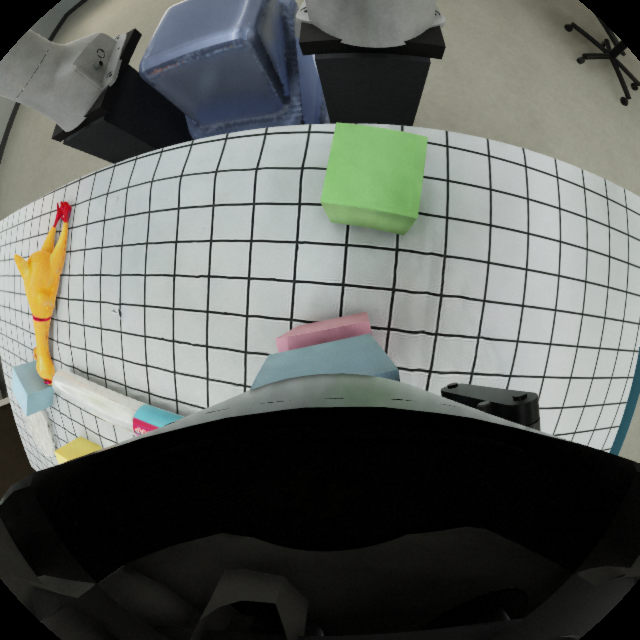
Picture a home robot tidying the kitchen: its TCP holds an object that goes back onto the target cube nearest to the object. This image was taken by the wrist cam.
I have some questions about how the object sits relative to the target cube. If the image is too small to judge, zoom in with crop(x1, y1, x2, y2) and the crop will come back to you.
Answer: crop(230, 260, 450, 480)
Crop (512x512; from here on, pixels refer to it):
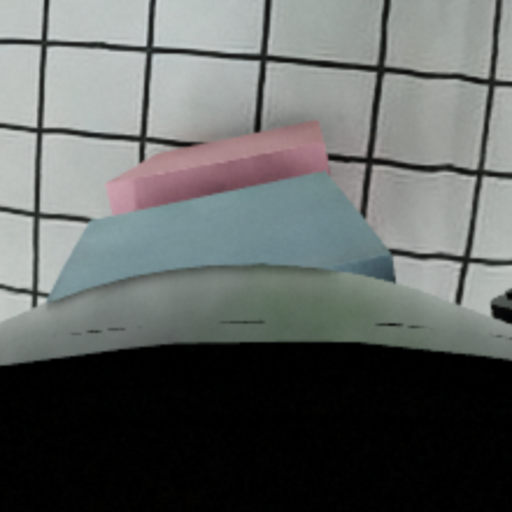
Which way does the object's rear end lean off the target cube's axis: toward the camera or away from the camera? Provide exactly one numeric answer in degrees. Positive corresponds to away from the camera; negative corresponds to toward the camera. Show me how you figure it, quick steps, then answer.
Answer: Leading end at (230, 305)
10 mm back along its center line: (232, 319)
If it were straight, that would be at (226, 317)
The difference has a component of 0.2 px away from the camera
At about 3.13 px/mm, that's 0.2 / 3.13 = 0.1 mm
Its rear end leans asin(0.1 / 10) = 1° that way, so its leading end points toward the camera
Answer: 1
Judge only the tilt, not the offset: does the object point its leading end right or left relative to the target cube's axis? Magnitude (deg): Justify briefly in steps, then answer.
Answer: Leading end at (230, 305)
10 mm back along its center line: (232, 319)
If it were straight, that would be at (226, 317)
The difference has a component of 5.6 px right
At about 3.44 px/mm, that's 5.6 / 3.44 = 1.6 mm
Its rear end leans asin(1.6 / 10) = 9° that way, so its leading end points left
Answer: Left, 9°
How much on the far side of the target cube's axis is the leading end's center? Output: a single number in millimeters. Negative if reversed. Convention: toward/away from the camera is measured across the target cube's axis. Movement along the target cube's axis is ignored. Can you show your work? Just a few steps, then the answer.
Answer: Leading end at (230, 305), target cube at (234, 269)
Gap along the axis ≈ 12.8 mm
Pushed straight on, it lands at (235, 290)
Its miss has a component of 20.1 px away from the camera
Scale that way ≈ 2.91 px/mm
Offset = 20.1 / 2.91 = 6.9 mm
Answer: 6.9
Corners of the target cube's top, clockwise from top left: (103, 183), (325, 140), (362, 349), (153, 379)
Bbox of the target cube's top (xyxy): [103, 140, 362, 379]
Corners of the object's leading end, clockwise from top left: (88, 218), (324, 169), (358, 377), (146, 419)
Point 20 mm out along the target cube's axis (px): (226, 290)
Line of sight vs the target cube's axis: 19°
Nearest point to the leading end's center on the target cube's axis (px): (229, 282)
